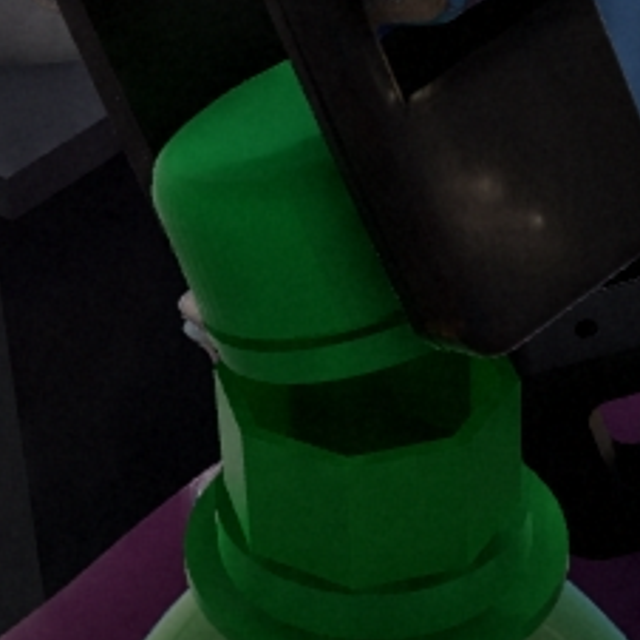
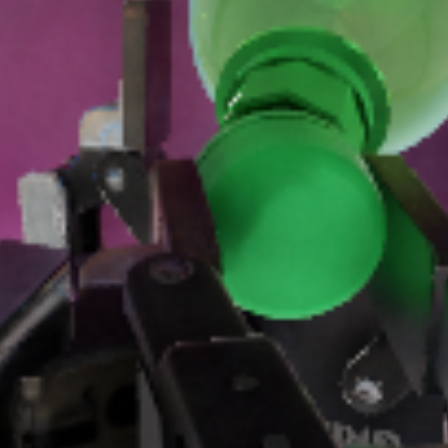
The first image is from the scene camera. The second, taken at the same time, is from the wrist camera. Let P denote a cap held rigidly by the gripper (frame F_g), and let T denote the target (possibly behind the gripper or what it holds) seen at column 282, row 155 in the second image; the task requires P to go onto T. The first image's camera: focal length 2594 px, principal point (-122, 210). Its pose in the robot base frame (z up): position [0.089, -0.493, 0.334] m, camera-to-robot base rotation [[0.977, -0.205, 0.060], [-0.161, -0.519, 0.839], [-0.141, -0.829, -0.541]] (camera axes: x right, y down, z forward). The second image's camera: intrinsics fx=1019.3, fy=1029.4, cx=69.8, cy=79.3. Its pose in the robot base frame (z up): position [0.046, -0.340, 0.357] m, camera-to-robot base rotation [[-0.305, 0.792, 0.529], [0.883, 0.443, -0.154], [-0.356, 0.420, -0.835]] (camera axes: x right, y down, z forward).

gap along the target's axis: 7.2 mm
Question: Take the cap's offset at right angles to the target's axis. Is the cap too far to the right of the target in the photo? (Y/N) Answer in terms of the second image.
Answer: Y
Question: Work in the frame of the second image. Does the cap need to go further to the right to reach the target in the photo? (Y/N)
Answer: N
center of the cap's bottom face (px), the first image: (389, 282)
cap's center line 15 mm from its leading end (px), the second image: (291, 235)
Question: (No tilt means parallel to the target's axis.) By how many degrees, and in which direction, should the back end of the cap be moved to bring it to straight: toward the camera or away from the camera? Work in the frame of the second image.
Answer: 13°, away from the camera
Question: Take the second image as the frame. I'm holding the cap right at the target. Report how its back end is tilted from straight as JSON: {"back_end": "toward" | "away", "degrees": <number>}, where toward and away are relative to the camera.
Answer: {"back_end": "toward", "degrees": 13}
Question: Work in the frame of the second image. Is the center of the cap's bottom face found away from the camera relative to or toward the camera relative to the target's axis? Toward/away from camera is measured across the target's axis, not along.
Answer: away
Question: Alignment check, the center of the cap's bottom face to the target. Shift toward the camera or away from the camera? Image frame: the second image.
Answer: toward
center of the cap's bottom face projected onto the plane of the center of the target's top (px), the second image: (283, 172)
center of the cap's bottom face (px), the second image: (275, 193)
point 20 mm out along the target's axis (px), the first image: (354, 164)
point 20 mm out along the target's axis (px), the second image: (258, 218)
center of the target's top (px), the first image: (365, 372)
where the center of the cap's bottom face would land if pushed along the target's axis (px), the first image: (392, 354)
